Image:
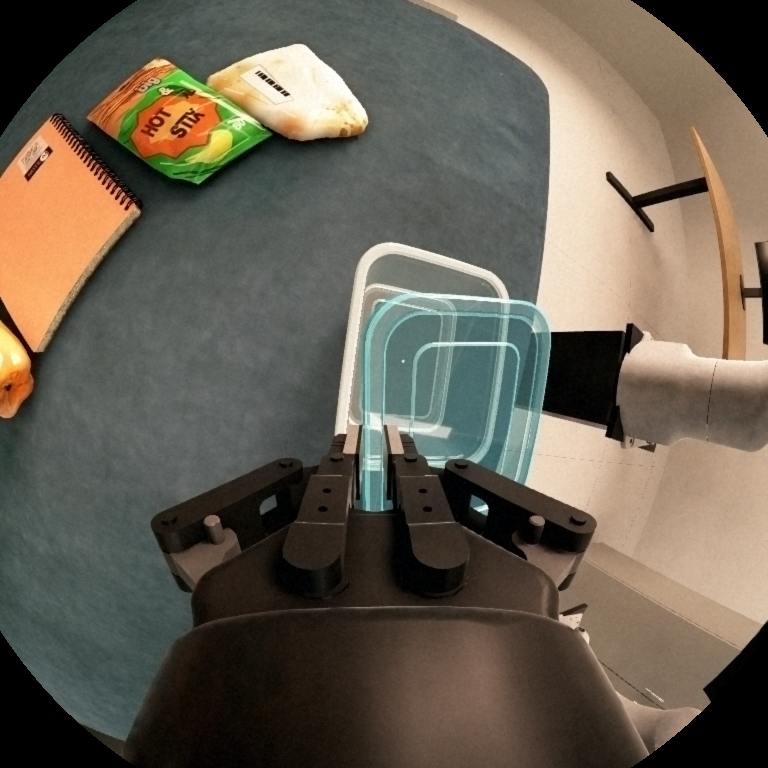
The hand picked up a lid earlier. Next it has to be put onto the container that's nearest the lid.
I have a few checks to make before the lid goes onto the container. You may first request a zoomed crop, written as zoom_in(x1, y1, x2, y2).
zoom_in(210, 160, 670, 620)
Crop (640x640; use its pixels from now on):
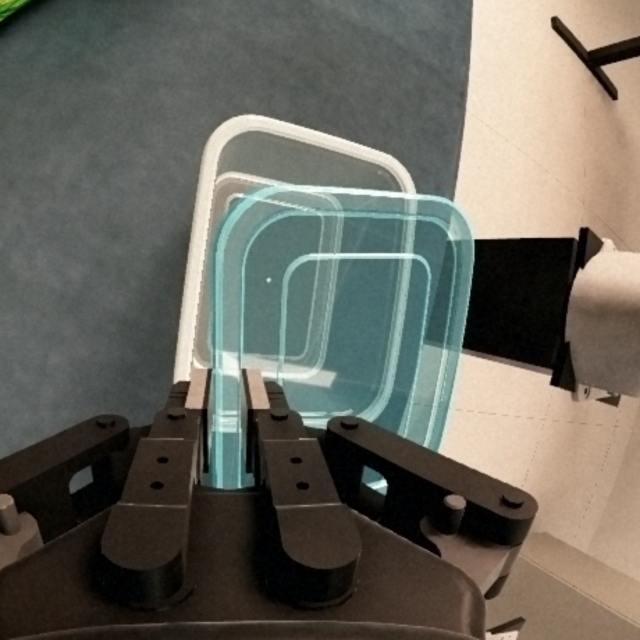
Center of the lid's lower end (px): (348, 366)
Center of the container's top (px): (312, 282)
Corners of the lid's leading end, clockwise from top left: (211, 182), (466, 199), (422, 474), (213, 526)
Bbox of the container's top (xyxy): [175, 116, 418, 433]
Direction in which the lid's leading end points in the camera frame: [-0.29, -0.26, 0.92]
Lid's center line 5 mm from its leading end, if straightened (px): (354, 369)
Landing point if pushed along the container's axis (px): (319, 355)
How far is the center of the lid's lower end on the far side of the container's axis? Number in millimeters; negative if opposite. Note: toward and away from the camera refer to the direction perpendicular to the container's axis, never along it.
13.0
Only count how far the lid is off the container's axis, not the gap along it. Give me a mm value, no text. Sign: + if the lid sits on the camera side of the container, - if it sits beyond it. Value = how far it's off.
-13.0
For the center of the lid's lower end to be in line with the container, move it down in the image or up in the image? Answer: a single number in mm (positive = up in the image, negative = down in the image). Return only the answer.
32.0
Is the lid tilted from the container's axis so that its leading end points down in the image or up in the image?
Up
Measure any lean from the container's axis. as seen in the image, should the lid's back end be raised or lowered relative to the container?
it should be raised.
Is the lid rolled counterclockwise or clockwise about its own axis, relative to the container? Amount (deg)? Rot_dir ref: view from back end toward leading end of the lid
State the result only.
10 degrees counterclockwise
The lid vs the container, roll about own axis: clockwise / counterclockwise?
Counterclockwise
